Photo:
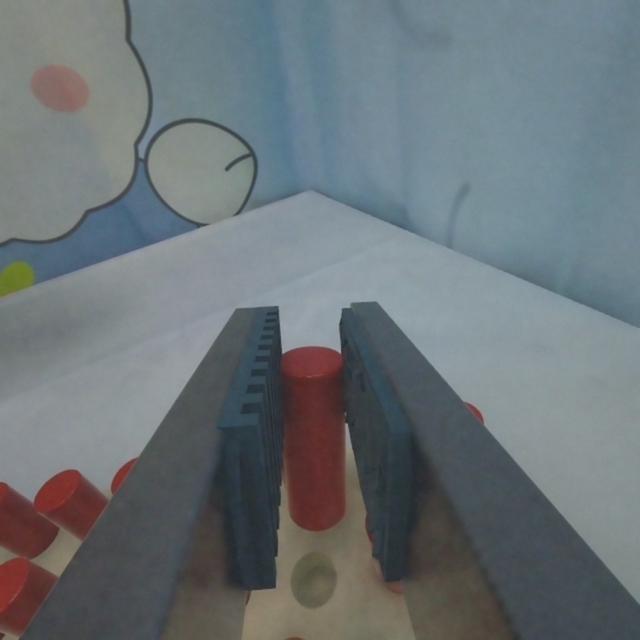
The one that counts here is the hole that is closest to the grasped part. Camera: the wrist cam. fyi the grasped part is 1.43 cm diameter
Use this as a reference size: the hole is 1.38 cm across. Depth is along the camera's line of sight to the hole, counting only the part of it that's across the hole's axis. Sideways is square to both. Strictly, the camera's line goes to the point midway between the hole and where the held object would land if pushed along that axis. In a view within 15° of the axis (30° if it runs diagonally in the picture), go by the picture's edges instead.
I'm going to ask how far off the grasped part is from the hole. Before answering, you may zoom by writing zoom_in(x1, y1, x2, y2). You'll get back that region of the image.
zoom_in(180, 270, 550, 640)
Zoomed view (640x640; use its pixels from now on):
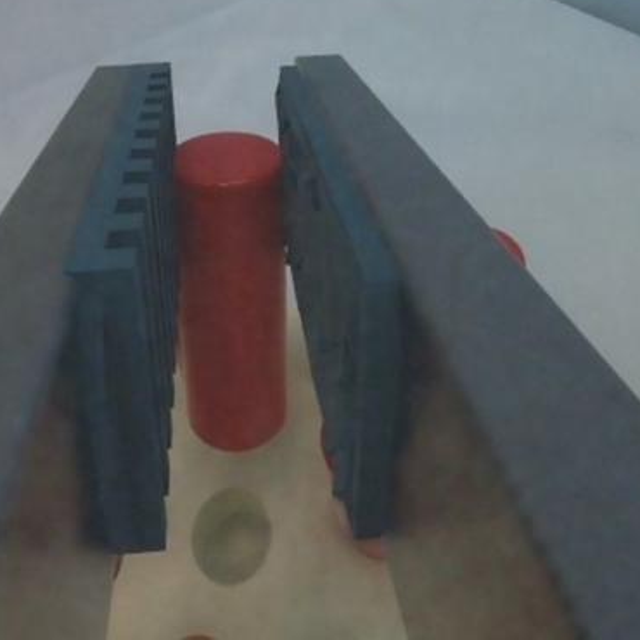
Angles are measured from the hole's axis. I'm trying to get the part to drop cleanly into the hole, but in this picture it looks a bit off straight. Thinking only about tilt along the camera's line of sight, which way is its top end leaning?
Away from the camera
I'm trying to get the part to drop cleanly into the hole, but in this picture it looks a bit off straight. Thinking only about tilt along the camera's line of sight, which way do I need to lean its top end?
Toward the camera
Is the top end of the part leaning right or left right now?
Right
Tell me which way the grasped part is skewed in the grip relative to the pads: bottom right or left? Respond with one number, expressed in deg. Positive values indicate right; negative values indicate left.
0
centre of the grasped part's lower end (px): x=237, y=408
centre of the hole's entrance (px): x=230, y=533
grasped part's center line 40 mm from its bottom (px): x=225, y=156
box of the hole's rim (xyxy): [191, 487, 269, 583]
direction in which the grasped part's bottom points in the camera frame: [0.03, 0.94, 0.33]
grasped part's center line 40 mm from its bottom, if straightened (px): x=163, y=227
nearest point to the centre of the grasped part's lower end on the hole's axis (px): x=178, y=442
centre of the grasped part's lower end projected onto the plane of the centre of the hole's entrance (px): x=276, y=504
